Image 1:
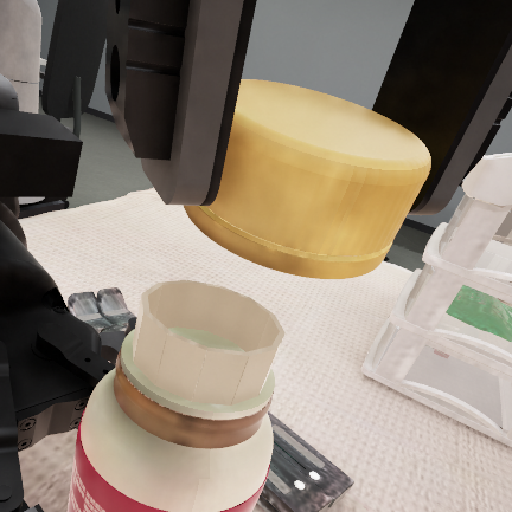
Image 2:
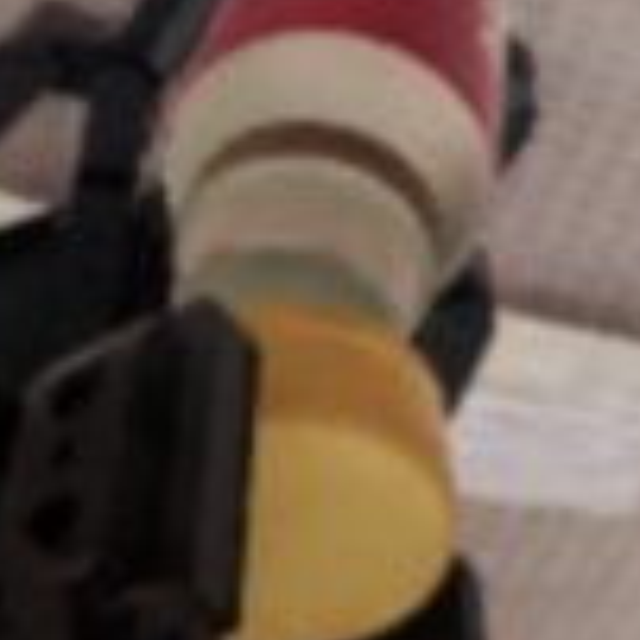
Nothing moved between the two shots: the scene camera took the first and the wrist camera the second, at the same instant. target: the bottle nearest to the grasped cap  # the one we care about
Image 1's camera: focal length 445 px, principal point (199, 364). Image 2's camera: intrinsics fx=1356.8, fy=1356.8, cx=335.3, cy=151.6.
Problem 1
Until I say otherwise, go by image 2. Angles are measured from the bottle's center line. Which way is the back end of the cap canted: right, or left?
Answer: It's canted right.
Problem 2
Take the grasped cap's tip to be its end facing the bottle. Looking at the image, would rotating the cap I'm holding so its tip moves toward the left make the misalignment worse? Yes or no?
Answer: Yes
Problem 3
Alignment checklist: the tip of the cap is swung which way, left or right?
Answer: left
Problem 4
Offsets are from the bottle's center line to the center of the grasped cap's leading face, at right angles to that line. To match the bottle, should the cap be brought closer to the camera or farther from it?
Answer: Farther
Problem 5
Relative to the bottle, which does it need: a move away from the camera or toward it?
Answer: away
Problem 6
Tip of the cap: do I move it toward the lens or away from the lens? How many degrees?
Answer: Toward the lens, 2°
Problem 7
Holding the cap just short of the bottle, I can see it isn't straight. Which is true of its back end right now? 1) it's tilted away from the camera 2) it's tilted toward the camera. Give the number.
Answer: 2
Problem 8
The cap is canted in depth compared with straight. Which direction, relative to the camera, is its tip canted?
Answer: Away from the camera
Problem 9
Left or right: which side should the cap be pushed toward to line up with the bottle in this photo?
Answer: left
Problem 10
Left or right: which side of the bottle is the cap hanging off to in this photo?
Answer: right
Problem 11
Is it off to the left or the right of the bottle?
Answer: right
